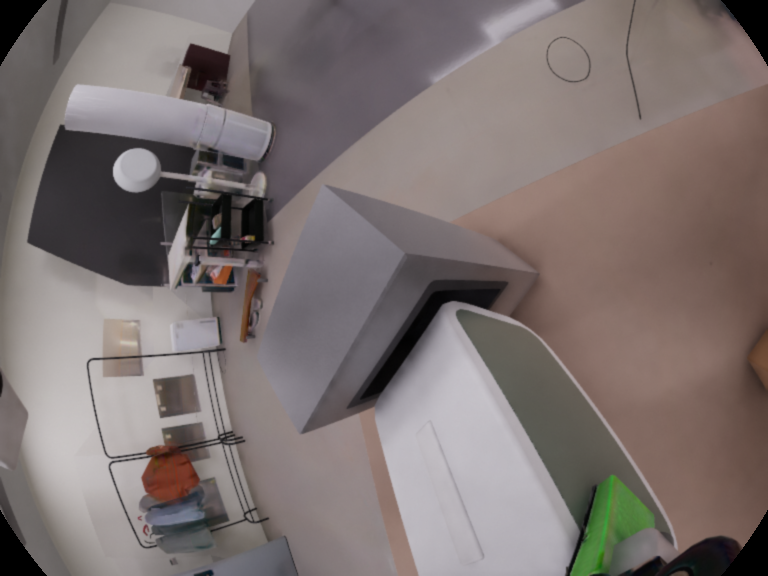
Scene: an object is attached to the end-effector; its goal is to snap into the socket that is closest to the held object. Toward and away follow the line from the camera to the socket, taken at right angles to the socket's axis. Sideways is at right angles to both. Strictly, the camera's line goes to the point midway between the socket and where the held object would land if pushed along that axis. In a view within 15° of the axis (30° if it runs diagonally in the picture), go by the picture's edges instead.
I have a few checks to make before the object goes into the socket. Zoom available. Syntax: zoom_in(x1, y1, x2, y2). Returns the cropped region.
zoom_in(280, 146, 710, 576)
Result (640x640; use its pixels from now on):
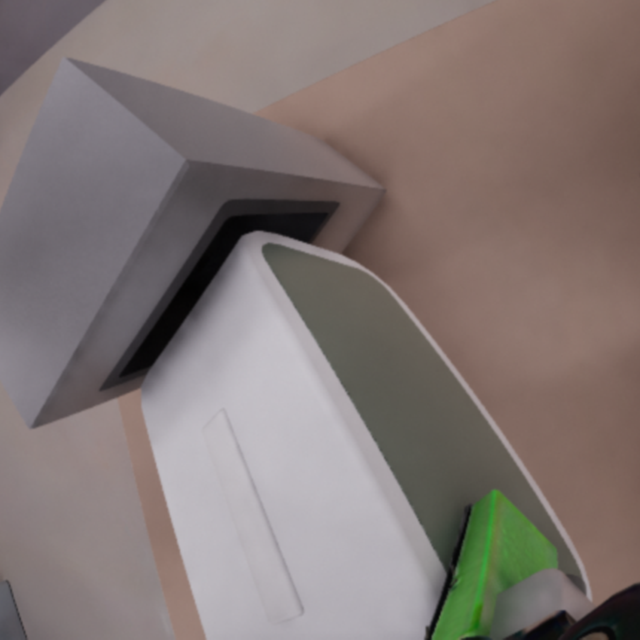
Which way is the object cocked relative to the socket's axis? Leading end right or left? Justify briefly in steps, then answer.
Leading end at [257, 310]
50 mm back along its center line: [323, 435]
If it were straight, that would be at [361, 417]
The difference has a component of 37.7 px left
At about 3.45 px/mm, that's 37.7 / 3.45 = 10.9 mm
Its tail end leans asin(10.9 / 50) = 13° that way, so its leading end points right
Answer: Right
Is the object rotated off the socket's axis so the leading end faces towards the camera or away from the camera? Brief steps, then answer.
If it were straight, the object would be seen about 77° from end-on
It's seen about 53° from end-on
Its tail end leans 77 - 53 = 24° towards the camera, so its leading end points away from the camera
Answer: Away
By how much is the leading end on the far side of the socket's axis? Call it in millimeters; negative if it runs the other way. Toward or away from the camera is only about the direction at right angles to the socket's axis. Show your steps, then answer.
Leading end at [257, 310], socket at [236, 289]
Gap along the axis ≈ 9.8 mm
Pushed straight in, it lands at [237, 291]
Its miss has a component of 2.3 px away from the camera
Scale that way ≈ 0.84 px/mm
Offset = 2.3 / 0.84 = 2.7 mm
Answer: 2.7
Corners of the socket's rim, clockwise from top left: [228, 215], [330, 212], [239, 330], [116, 379]
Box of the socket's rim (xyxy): [116, 212, 330, 379]
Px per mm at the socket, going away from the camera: 0.9
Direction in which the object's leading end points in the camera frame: [-0.22, -0.55, 0.81]
